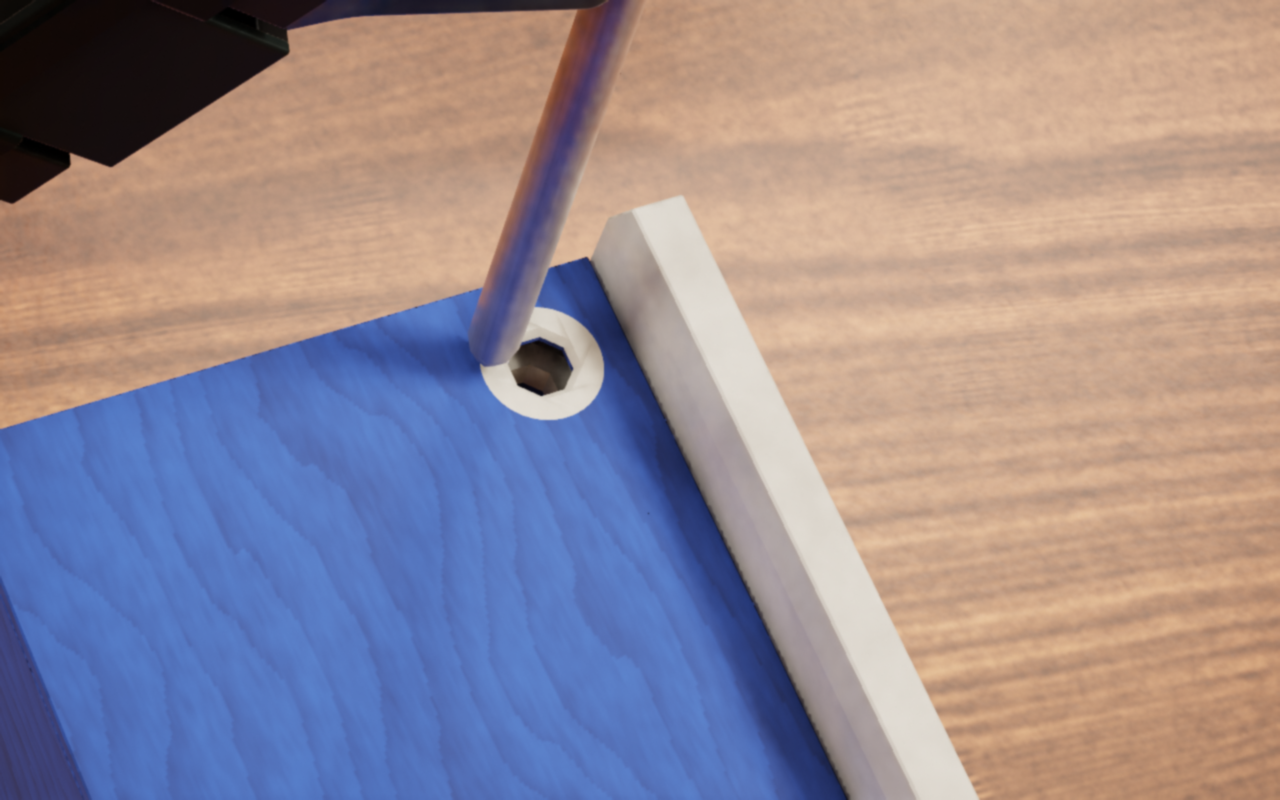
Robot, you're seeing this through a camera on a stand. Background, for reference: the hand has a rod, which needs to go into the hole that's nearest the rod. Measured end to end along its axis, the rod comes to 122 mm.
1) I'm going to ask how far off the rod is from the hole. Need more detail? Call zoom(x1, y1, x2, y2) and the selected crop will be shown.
zoom(320, 180, 610, 470)
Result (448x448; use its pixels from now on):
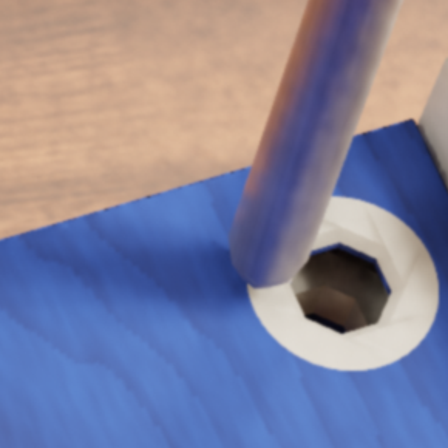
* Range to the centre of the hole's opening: 59.7 cm
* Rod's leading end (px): [258, 274]

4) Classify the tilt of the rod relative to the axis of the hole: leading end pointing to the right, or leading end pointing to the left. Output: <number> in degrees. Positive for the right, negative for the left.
1.2
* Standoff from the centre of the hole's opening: 1.4 mm

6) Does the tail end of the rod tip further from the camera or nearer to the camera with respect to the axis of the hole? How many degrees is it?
0.5° nearer
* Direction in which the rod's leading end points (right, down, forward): [-0.20, 0.45, 0.87]

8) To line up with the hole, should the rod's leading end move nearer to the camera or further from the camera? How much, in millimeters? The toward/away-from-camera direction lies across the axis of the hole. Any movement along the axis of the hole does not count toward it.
3.3 mm further

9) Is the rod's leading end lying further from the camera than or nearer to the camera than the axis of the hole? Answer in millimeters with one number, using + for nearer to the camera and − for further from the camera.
3.3
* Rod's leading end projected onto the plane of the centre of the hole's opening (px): [255, 281]
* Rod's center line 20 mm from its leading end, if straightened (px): [300, 169]
